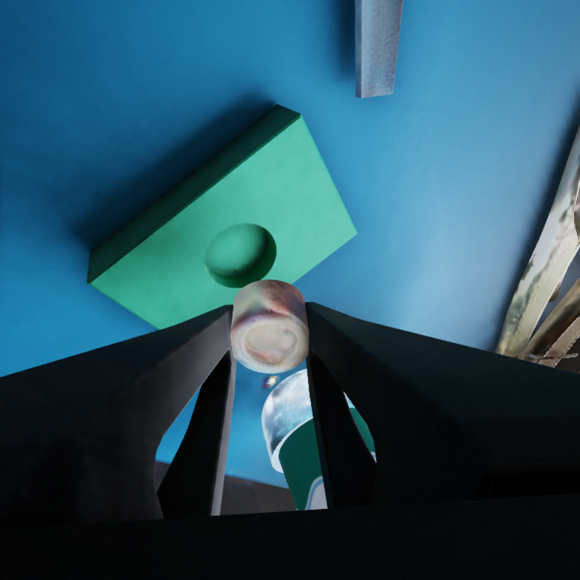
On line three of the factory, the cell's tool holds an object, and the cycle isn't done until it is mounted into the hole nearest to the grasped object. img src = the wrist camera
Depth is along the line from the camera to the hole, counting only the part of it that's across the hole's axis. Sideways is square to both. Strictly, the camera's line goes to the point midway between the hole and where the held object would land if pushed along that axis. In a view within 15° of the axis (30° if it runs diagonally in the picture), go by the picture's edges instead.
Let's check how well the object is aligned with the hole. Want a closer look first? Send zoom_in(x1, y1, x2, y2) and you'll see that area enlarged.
zoom_in(160, 190, 380, 410)
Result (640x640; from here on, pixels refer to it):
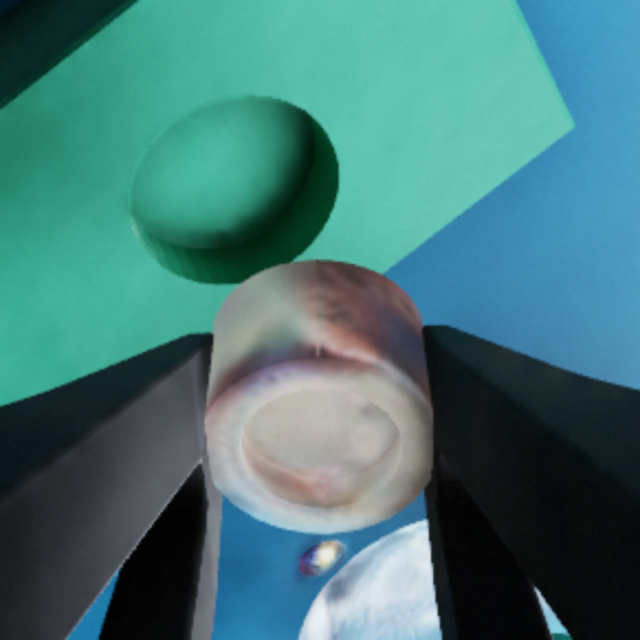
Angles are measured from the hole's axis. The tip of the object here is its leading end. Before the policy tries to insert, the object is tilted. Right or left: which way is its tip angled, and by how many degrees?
Right, 19 degrees
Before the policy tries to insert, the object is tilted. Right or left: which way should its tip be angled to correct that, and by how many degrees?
Left, 19 degrees
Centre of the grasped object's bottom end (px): [319, 343]
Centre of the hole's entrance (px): [237, 195]
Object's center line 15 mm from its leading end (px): [319, 451]
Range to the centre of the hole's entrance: 12.3 cm
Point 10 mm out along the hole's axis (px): [261, 237]
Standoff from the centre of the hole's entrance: 30.4 mm
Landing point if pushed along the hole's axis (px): [235, 198]
